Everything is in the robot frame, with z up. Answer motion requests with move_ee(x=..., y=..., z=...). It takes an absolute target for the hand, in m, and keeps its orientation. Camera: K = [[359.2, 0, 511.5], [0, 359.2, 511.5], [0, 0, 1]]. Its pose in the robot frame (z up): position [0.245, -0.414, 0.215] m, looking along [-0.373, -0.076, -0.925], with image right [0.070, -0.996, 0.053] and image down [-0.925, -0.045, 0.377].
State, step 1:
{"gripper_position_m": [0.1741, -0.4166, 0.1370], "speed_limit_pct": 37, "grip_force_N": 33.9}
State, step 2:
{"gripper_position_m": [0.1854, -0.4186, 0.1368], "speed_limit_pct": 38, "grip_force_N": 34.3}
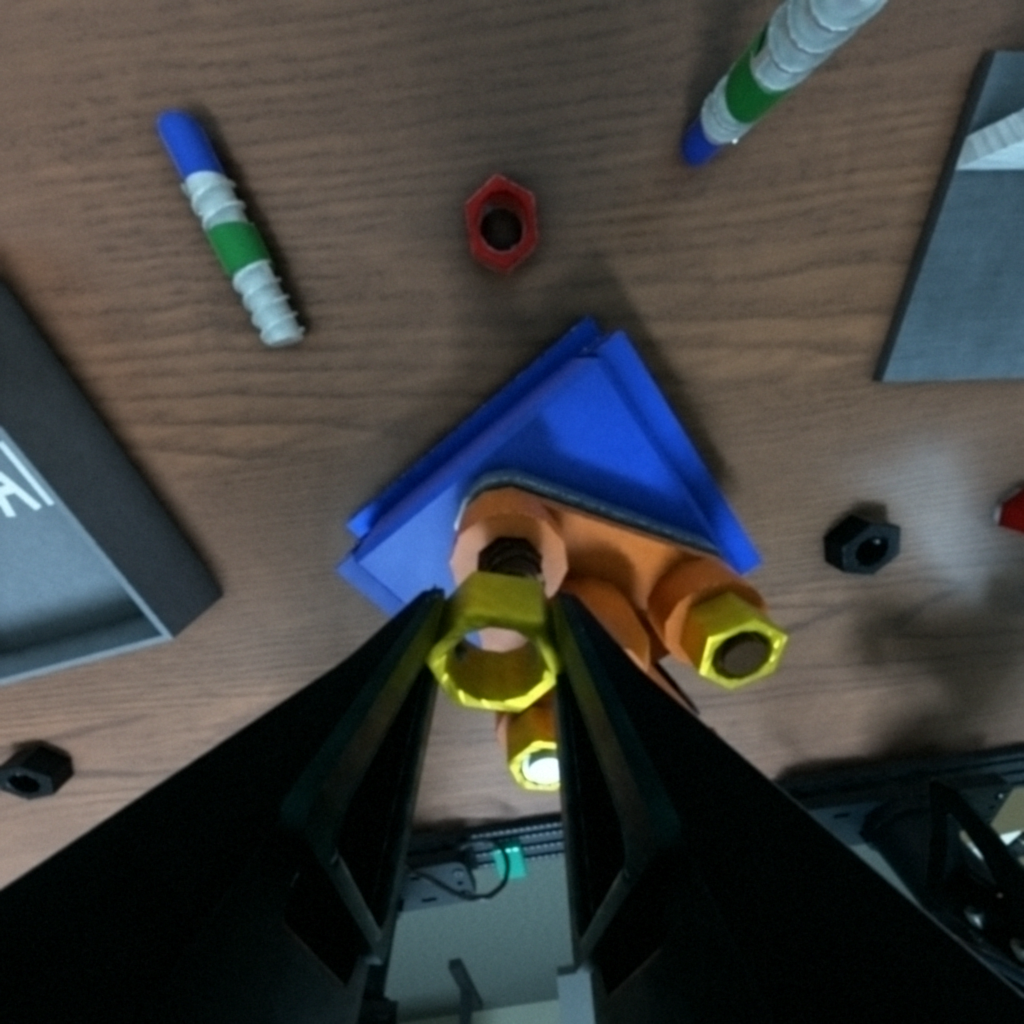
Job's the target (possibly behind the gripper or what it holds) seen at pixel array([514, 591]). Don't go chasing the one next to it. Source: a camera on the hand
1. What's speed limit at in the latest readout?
38%
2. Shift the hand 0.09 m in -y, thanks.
move_ee(x=0.1854, y=-0.5086, z=0.1368)
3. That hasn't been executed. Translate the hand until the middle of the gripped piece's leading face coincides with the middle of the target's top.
move_ee(x=0.1832, y=-0.4243, z=0.1203)
